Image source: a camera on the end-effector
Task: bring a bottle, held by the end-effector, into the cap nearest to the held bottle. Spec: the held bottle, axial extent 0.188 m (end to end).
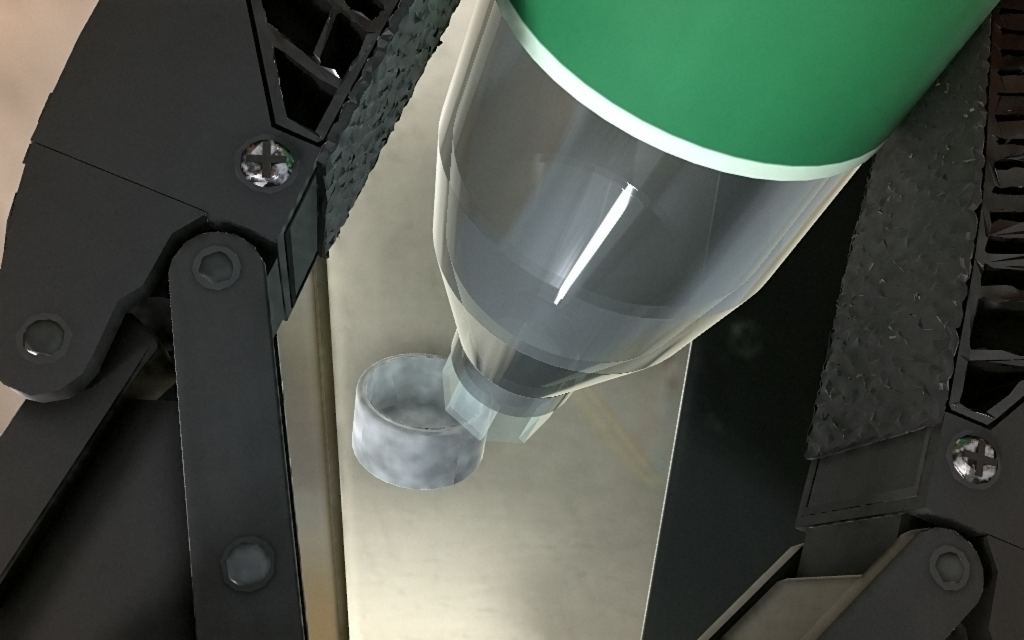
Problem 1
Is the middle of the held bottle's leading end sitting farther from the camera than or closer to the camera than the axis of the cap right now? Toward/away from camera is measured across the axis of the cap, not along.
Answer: closer
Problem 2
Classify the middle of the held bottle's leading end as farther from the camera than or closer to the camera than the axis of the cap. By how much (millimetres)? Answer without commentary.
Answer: 6.2 mm closer
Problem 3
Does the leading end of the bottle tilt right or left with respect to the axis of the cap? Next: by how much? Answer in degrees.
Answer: 10° left
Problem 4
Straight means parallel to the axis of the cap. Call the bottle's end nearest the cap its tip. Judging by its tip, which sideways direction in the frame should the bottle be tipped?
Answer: Right
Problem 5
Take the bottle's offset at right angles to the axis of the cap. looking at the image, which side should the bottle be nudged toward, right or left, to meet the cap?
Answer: left
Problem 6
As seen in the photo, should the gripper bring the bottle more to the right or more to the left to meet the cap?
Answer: It should bring it more to the left.
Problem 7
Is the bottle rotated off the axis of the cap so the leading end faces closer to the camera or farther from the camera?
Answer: farther
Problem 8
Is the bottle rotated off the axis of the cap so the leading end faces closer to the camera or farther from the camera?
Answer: farther
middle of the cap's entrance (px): (425, 391)
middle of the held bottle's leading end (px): (496, 394)
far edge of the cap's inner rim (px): (432, 358)
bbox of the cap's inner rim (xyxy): [365, 357, 484, 429]
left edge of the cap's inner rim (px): (366, 382)
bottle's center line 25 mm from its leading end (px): (534, 322)
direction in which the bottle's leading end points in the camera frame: [-0.30, 0.58, 0.76]
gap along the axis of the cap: 6.8 mm
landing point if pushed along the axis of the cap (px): (491, 420)
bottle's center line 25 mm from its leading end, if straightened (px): (515, 289)
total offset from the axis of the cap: 15.8 mm
